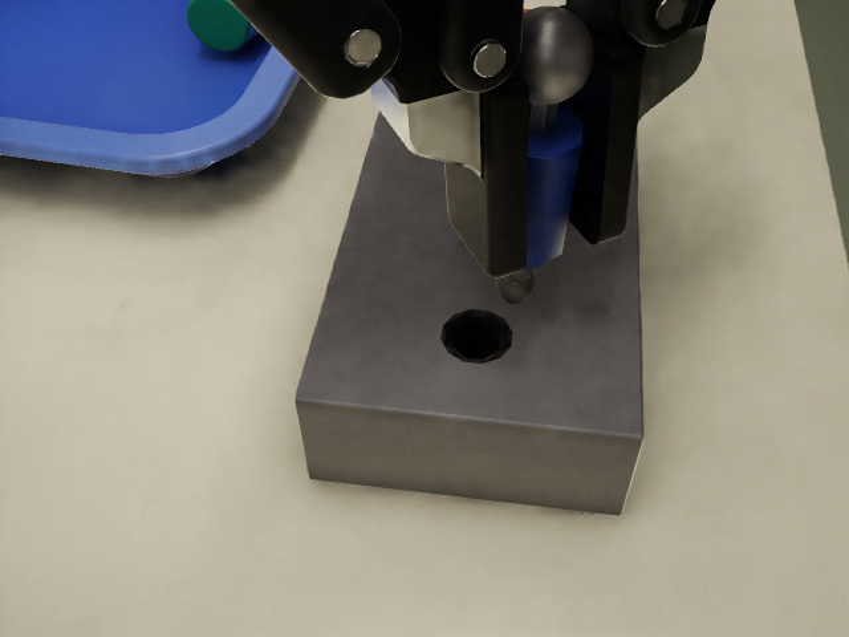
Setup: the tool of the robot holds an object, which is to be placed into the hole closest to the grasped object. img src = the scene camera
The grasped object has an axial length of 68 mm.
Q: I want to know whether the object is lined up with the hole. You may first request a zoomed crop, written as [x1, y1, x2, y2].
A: [430, 210, 630, 410]
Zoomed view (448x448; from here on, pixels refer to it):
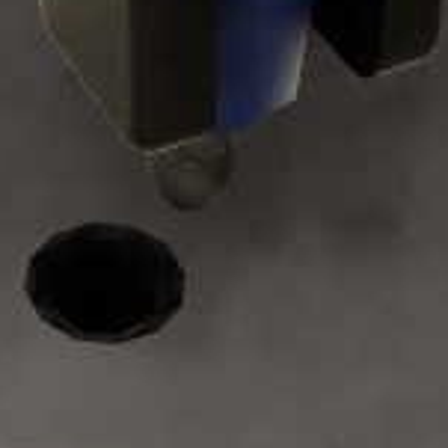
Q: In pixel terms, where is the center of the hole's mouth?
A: [105, 281]
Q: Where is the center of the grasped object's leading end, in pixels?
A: [187, 192]
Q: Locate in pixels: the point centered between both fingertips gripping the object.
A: [232, 42]
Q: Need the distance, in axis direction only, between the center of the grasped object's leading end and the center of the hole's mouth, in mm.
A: 7.6 mm
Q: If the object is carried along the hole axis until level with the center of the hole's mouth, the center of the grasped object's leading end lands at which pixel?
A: [182, 246]
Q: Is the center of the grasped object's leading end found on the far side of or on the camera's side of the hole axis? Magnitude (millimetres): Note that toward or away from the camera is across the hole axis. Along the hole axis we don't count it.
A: Far side, 5.2 mm
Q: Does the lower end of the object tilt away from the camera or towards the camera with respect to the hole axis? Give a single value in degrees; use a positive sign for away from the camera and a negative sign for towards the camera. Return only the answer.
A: 4
